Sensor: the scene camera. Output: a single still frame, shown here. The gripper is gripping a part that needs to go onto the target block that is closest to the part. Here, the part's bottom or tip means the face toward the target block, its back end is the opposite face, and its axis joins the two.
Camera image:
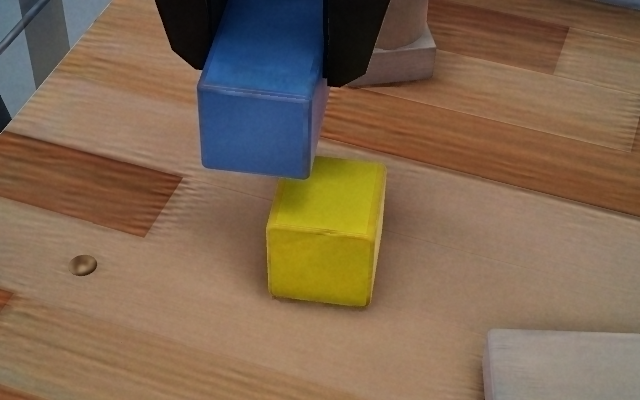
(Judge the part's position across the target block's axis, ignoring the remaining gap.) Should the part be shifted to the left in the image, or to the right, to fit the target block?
It should be shifted to the right.
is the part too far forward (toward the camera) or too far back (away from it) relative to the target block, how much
too far back, 23.4 mm
